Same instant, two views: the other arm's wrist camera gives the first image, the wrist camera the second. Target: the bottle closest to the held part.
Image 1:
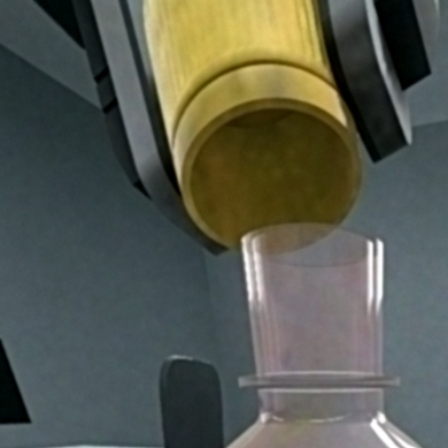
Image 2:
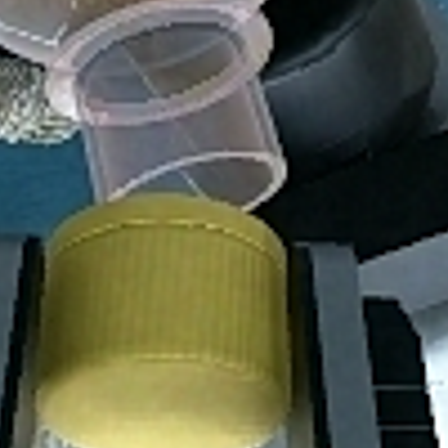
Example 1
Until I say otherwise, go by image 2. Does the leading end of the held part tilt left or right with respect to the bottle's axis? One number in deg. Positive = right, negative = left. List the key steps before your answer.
Leading end at (165,261)
20 mm back along its center line: (161,416)
If it were straight, that would be at (206,422)
The difference has a component of 40.9 px left
At about 8.6 px/mm, that's 40.9 / 8.6 = 4.8 mm
Its tail end leans asin(4.8 / 20) = 14° that way, so its leading end points right
So: 14
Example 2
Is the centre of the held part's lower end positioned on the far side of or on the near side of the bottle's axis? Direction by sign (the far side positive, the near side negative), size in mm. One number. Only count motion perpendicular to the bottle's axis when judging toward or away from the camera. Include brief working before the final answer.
Image 2: leading end at (165,261), bottle at (194,196)
Image 1: leading end at (274,191), bottle at (312,247)
Let g be the gap along the axis, d the offset away from image 2's camera, and s the offset to the right in image 2
s ≈ -5.8 mm
In image 2 it looks 6.8 mm out along the axis: 0.94 g + 0.35 d + 0.01 s = 6.8
In image 1 it looks -6.0 mm across the axis (right is positive): -0.29 d + 0.96 s = -6.0
Solving: g = 6.7 mm, d = 1.5 mm
So: 1.5
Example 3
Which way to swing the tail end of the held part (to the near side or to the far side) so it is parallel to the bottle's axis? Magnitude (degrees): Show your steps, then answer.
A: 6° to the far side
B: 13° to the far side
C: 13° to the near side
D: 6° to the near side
If it were straight, the held part would be seen about 72° from end-on
It's seen about 59° from end-on
Its tail end leans 72 - 59 = 13° to the near side, so its leading end points to the far side
So: B
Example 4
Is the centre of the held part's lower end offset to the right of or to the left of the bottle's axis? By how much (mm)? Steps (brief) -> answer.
Leading end at (165,261), bottle at (194,196)
Gap along the axis ≈ 6.7 mm
Pushed straight on, it lands at (153,213)
Its miss has a component of 44.1 px left
Scale that way ≈ 7.64 px/mm
Offset = 44.1 / 7.64 = 5.8 mm
So: left, 5.8 mm
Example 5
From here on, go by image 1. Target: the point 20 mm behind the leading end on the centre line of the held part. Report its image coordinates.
(242,31)
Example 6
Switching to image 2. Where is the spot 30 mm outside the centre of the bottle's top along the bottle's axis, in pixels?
(261,435)
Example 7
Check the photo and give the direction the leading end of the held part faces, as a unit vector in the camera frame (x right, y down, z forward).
[0.02, -0.69, 0.72]
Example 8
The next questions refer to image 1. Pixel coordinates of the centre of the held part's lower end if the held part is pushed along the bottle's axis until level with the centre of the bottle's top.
(278,246)
